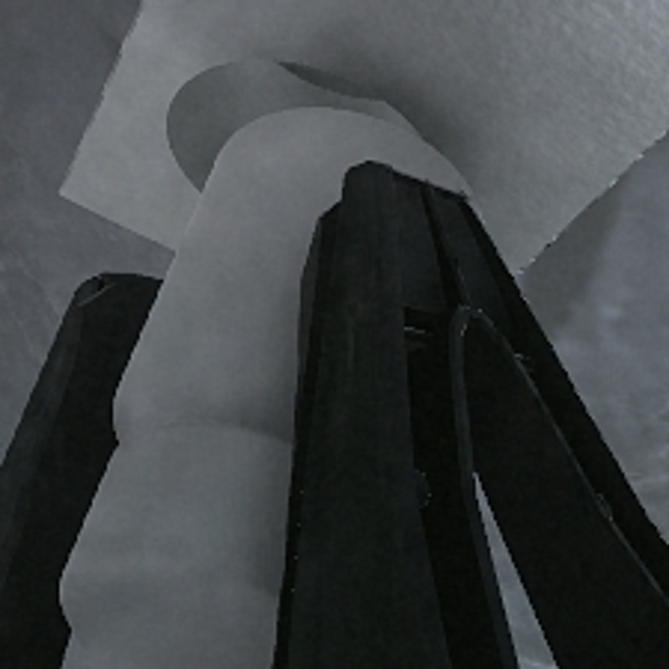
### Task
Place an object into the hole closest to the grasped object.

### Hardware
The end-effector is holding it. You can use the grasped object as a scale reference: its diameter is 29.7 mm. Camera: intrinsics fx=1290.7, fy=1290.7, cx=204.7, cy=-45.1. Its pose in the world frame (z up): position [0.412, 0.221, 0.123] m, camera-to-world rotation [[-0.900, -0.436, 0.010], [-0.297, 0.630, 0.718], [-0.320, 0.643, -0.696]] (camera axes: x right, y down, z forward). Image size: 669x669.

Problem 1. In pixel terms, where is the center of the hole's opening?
[299, 161]
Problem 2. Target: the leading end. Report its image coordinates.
[347, 200]
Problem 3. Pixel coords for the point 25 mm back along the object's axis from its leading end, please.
[290, 387]
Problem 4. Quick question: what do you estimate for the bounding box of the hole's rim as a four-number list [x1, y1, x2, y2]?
[166, 60, 439, 251]
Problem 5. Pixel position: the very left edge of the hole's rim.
[166, 114]
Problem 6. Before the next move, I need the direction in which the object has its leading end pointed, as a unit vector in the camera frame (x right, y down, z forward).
[0.30, -0.56, 0.77]
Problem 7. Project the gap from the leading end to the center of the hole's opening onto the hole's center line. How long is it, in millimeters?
4.6 mm
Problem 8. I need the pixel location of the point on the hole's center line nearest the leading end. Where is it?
[288, 193]
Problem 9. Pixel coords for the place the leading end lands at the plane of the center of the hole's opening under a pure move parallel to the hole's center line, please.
[357, 168]
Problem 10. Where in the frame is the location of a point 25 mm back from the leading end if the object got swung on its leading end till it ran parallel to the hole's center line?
[284, 402]
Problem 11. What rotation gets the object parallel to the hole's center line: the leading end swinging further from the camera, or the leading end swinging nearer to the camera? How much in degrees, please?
6° nearer
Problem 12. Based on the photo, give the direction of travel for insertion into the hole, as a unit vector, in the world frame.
[0.00, 0.00, -1.00]
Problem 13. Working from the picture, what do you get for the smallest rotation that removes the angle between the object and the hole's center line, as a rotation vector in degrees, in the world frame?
[-6, -1, 0]
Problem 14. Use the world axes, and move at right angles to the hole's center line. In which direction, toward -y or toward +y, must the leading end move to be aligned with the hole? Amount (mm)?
3.6 mm +y
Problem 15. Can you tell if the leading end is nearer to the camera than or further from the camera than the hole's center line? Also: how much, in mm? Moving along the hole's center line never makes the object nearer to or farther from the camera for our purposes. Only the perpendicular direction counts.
2.5 mm nearer
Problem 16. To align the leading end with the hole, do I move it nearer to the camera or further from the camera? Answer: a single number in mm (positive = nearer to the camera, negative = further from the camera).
-2.5
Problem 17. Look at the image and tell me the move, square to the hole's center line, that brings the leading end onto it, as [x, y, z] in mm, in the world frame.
[5.9, 3.6, 0.0]
